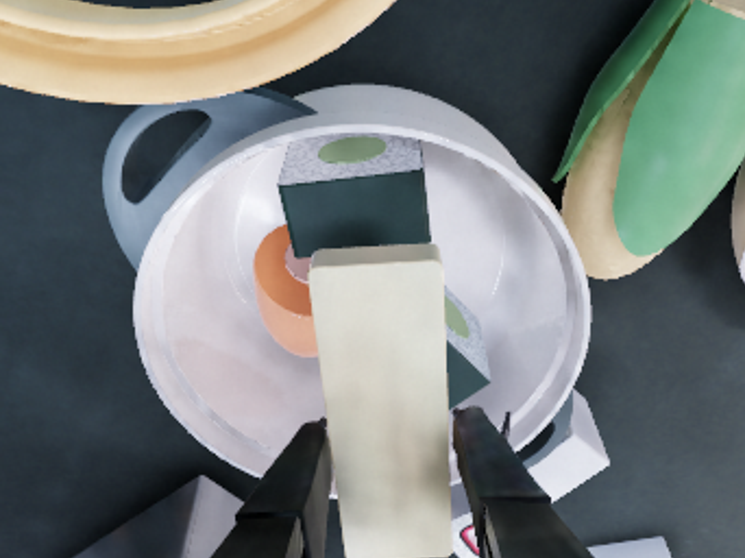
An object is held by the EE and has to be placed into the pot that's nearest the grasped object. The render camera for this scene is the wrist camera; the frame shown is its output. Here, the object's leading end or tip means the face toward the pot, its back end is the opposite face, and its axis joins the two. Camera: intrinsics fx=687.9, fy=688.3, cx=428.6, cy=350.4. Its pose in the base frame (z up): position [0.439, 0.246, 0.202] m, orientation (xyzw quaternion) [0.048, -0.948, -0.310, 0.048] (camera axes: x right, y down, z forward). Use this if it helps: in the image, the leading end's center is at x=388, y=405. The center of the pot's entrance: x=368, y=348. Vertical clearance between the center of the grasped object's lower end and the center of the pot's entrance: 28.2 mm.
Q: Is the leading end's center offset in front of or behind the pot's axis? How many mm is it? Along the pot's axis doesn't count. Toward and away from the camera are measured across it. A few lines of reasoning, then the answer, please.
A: Leading end at x=388, y=405, pot at x=368, y=348
Gap along the axis ≈ 28.2 mm
Pushed straight in, it lands at x=387, y=333
Its miss has a component of 14.9 px toward the viewer
Scale that way ≈ 3.16 px/mm
Offset = 14.9 / 3.16 = 4.7 mm
=> in front, 4.7 mm
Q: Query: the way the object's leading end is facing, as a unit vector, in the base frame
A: [-0.03, 0.13, -0.99]
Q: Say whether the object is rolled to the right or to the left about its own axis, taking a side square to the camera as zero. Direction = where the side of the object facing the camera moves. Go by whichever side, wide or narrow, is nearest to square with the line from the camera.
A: left
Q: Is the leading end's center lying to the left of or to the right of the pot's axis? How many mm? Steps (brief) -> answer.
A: Leading end at x=388, y=405, pot at x=368, y=348
Gap along the axis ≈ 28.2 mm
Pushed straight in, it lands at x=387, y=333
Its miss has a component of 19.1 px to the right
Scale that way ≈ 3.89 px/mm
Offset = 19.1 / 3.89 = 4.9 mm
=> right, 4.9 mm
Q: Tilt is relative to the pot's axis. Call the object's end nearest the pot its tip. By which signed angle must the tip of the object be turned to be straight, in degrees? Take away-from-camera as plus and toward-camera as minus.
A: -8°
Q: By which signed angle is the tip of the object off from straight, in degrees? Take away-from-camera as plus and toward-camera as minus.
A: +8°
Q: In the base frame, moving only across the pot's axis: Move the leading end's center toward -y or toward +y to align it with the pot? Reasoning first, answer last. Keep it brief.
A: Move to the right ≈ -4.9 mm, along [-1.00, -0.08, 0.00]
Move away from the viewer ≈ 4.7 mm, along [-0.08, 1.00, 0.00]
y: -4.9 × -0.08 + 4.7 × 1.0 = 5.1 mm
=> +y
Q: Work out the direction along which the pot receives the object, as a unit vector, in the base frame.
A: [0.00, 0.00, -1.00]
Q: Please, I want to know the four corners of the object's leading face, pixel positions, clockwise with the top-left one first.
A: x=311, y=249, x=439, y=242, x=449, y=528, x=348, y=535
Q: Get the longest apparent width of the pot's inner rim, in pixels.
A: 443 px
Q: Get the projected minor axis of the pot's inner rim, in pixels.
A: 362 px
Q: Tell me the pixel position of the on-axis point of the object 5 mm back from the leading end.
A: x=388, y=418
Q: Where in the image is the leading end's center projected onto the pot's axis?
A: x=366, y=421
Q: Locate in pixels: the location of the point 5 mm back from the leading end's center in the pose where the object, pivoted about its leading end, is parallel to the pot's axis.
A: x=389, y=420
